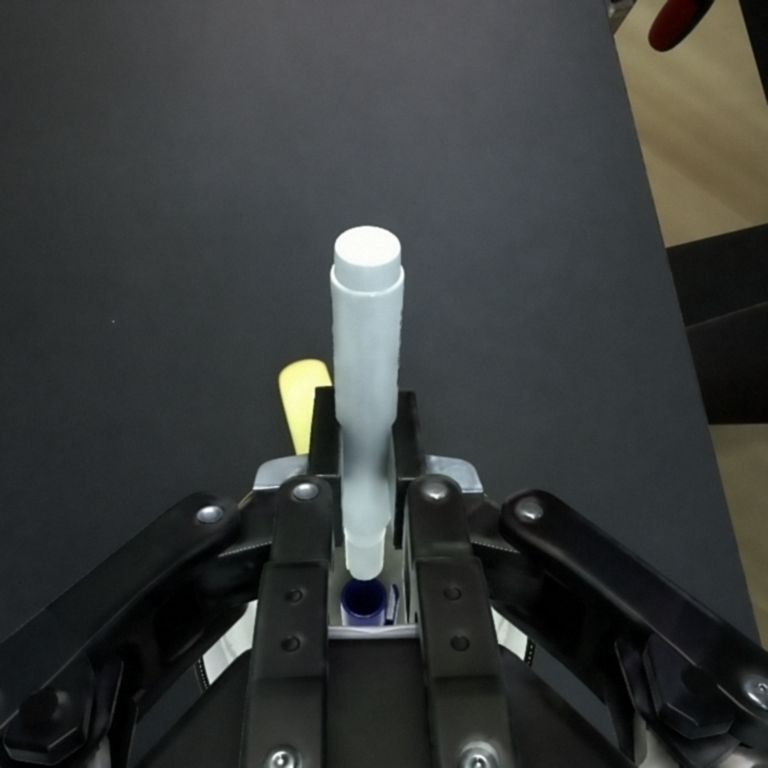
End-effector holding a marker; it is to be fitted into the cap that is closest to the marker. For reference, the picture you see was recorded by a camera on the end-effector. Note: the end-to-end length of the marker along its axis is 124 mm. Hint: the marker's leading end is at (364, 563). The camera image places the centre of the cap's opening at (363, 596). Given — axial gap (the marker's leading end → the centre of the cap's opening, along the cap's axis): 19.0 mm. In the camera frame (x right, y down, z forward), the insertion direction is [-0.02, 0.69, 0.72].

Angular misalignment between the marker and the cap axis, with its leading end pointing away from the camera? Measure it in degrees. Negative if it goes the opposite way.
1

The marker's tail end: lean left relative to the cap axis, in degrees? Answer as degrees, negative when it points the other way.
0

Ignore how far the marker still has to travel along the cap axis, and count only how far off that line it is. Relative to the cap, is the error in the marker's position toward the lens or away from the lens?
Away from the lens
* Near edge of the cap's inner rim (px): (363, 615)
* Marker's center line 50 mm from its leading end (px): (365, 471)
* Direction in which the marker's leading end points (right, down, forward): [-0.03, 0.68, 0.73]
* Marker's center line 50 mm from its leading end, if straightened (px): (364, 469)
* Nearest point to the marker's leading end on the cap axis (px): (363, 568)
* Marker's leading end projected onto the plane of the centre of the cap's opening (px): (364, 591)
